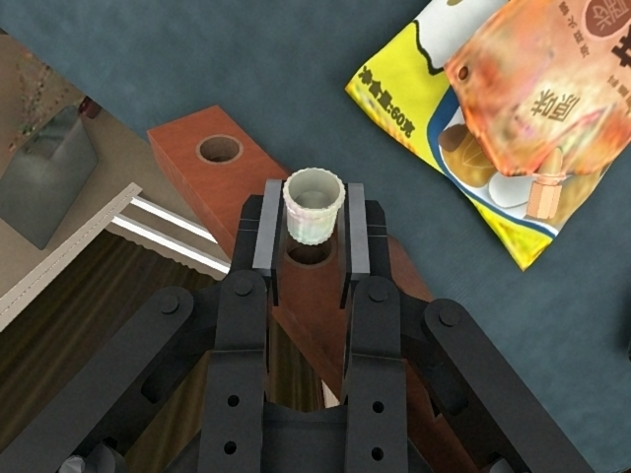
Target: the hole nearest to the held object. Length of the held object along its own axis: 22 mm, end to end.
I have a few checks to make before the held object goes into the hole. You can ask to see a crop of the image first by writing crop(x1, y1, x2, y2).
crop(250, 150, 390, 290)
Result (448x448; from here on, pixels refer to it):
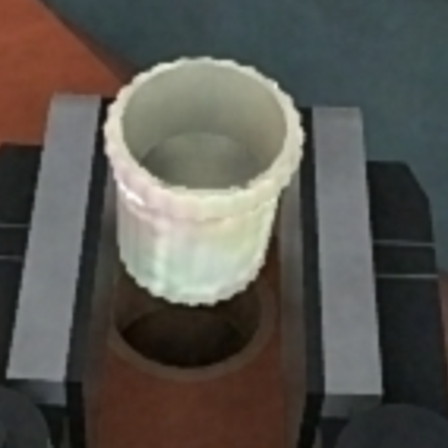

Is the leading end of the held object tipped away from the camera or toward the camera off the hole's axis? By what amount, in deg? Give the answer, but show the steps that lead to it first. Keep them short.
If it were straight, the held object would be seen about 39° from end-on
It's seen about 36° from end-on
Its rear end leans 39 - 36 = 3° toward the camera, so its leading end points away from the camera
=> away, 3°

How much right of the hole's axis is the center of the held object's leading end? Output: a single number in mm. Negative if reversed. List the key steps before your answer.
Leading end at x=191, y=252, hole at x=185, y=306
Gap along the axis ≈ 12.5 mm
Pushed straight in, it lands at x=187, y=318
Its miss has a component of 3.0 px right
Scale that way ≈ 8.31 px/mm
Offset = 3.0 / 8.31 = 0.4 mm
=> 0.4

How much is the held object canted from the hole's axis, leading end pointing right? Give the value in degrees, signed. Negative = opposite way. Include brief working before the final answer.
Leading end at x=191, y=252
20 mm back along its center line: x=197, y=135
If it were straight, that would be at x=198, y=127
The difference has a component of 1.0 px left
At about 9.94 px/mm, that's 1.0 / 9.94 = 0.1 mm
Its rear end leans asin(0.1 / 20) = 0° that way
=> 0

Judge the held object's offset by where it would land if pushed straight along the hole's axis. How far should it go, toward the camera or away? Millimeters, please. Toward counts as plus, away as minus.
-1.7 mm

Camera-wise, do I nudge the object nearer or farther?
farther
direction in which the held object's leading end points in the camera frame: [-0.04, 0.57, 0.82]
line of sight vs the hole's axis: 37°
